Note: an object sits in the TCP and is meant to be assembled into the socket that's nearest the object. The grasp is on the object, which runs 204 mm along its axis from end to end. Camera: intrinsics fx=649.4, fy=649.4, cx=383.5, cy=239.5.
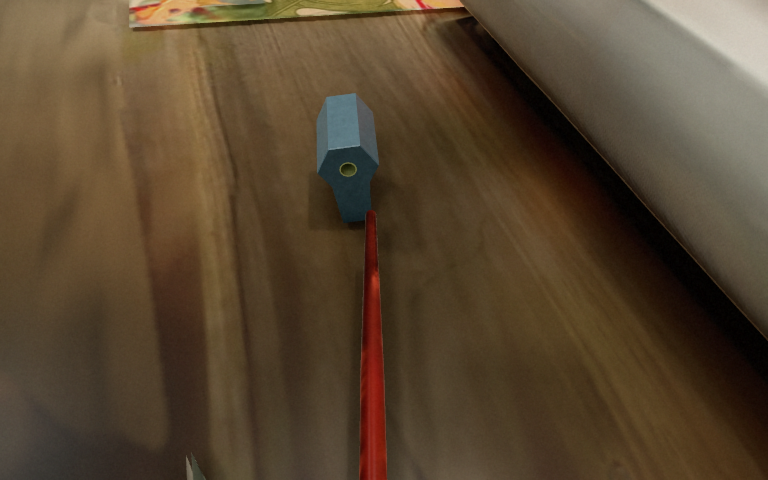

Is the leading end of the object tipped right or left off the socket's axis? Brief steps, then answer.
Leading end at (370, 212)
50 mm back along its center line: (370, 336)
If it were straight, that would be at (382, 334)
The difference has a component of 12.8 px left
At about 3.67 px/mm, that's 12.8 / 3.67 = 3.5 mm
Its rear end leans asin(3.5 / 50) = 4° that way, so its leading end points right
So: Right

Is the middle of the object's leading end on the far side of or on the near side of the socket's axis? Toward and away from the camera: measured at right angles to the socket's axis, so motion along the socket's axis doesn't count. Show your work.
Leading end at (370, 212), socket at (348, 169)
Gap along the axis ≈ 20.3 mm
Pushed straight in, it lands at (367, 173)
Its miss has a component of 5.7 px to the far side
Scale that way ≈ 2.27 px/mm
Offset = 5.7 / 2.27 = 2.5 mm
So: Far side
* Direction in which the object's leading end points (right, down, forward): [-0.01, -0.70, 0.71]
